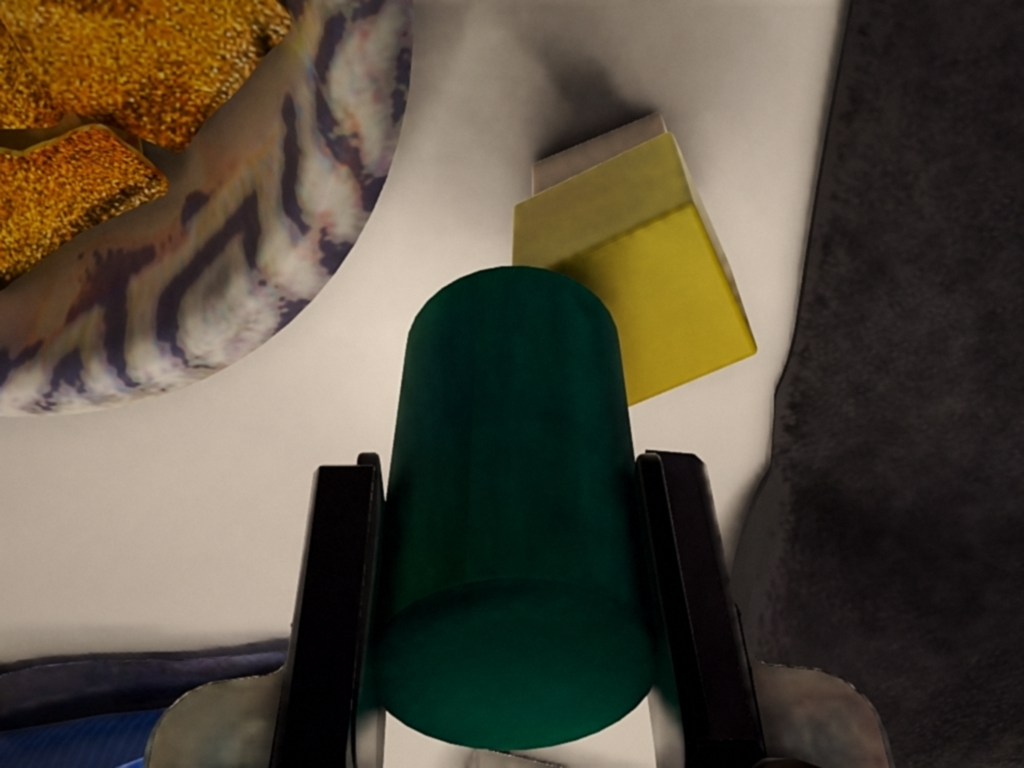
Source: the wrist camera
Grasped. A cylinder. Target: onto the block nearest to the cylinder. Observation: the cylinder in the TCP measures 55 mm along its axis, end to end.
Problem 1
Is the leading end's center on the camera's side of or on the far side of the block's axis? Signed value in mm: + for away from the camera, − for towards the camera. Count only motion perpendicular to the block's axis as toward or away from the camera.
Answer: -4.0
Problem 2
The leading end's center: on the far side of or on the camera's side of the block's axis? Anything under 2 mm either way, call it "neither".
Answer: camera's side
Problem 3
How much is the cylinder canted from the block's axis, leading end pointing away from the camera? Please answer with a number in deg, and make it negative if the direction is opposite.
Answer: -6
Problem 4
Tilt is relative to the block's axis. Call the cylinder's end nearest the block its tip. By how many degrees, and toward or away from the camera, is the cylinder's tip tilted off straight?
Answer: 6 degrees, toward the camera.
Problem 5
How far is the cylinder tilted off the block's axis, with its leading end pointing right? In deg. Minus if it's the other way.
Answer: 1
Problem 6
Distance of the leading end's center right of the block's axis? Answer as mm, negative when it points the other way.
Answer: -18.9
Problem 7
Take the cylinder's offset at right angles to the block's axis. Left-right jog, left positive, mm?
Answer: -18.9 mm
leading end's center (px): [512, 350]
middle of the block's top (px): [637, 321]
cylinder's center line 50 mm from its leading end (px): [519, 639]
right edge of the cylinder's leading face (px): [619, 337]
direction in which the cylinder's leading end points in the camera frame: [-0.01, -0.64, 0.76]
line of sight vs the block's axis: 31°
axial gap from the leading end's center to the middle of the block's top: 10.1 mm
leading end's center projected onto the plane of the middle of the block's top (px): [511, 315]
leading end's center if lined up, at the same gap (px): [645, 356]
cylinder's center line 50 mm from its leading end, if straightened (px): [521, 604]
